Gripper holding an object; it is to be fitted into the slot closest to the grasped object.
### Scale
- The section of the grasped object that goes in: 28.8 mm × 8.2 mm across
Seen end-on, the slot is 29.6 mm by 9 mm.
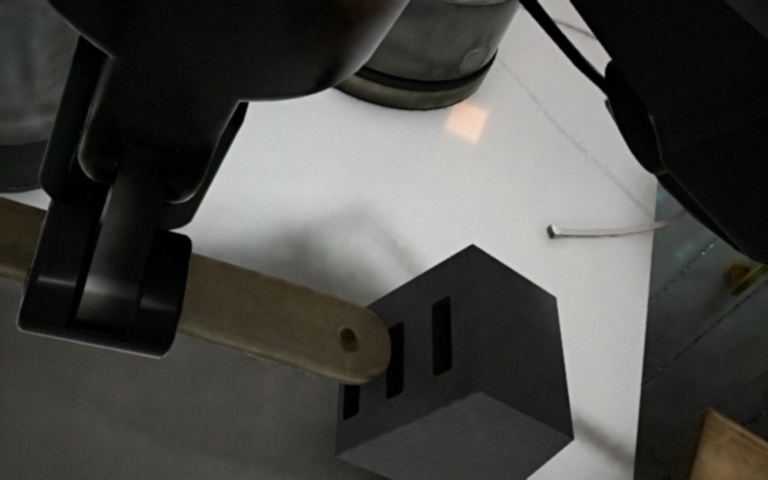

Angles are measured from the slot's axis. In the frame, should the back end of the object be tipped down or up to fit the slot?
up
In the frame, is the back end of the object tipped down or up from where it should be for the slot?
down
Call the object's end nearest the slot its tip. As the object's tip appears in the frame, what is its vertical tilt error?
Tip tilted up
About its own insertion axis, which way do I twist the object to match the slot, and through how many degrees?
Counterclockwise, through 4 degrees.
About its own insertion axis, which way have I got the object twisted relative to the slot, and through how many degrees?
Clockwise, through 4 degrees.
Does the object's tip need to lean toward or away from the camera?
It needs to lean away from the camera.
